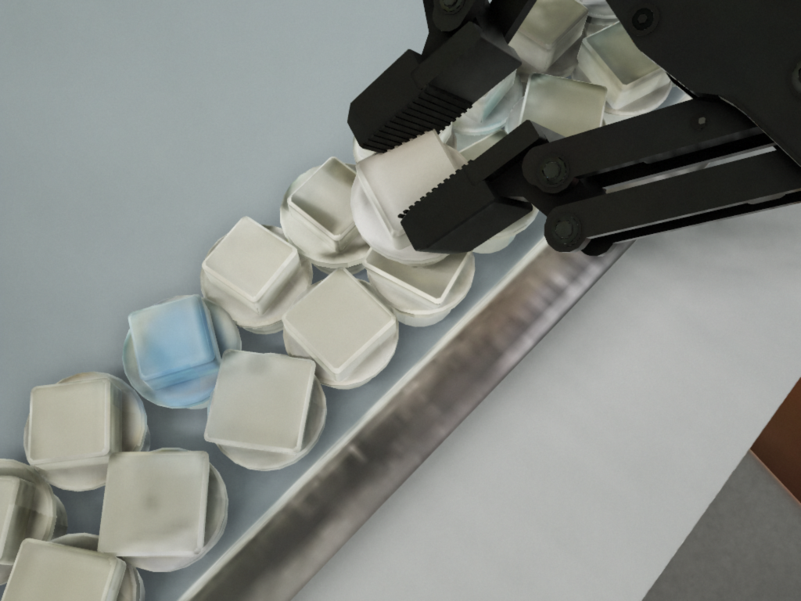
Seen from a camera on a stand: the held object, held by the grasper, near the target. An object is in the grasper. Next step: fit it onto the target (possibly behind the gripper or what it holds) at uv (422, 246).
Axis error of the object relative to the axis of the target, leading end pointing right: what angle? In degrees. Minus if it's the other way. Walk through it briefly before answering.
Leading end at (418, 226)
20 mm back along its center line: (414, 195)
If it were straight, that would be at (420, 181)
The difference has a component of 5.2 px left
At about 4.87 px/mm, that's 5.2 / 4.87 = 1.1 mm
Its rear end leans asin(1.1 / 20) = 3° that way, so its leading end points right
=> 3

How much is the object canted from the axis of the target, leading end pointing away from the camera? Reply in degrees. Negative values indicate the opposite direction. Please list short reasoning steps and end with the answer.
If it were straight, the object would be seen about 28° from end-on
It's seen about 19° from end-on
Its rear end leans 28 - 19 = 9° towards the camera, so its leading end points away from the camera
=> 9

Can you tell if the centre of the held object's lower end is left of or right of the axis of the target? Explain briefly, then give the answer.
Leading end at (418, 226), target at (422, 246)
Gap along the axis ≈ 1.9 mm
Pushed straight on, it lands at (418, 230)
Its miss has a component of 4.0 px left
Scale that way ≈ 4.33 px/mm
Offset = 4.0 / 4.33 = 0.9 mm
=> Left

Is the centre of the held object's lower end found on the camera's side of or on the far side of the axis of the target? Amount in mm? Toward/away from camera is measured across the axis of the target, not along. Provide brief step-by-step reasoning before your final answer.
Leading end at (418, 226), target at (422, 246)
Gap along the axis ≈ 1.9 mm
Pushed straight on, it lands at (418, 230)
Its miss has a component of 15.9 px away from the camera
Scale that way ≈ 3.87 px/mm
Offset = 15.9 / 3.87 = 4.1 mm
=> Far side, 4.1 mm

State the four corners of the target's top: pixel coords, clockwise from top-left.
(404, 192), (483, 231), (440, 304), (359, 262)

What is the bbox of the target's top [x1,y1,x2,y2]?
[359, 192, 483, 304]

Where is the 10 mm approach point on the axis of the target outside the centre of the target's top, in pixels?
(423, 226)
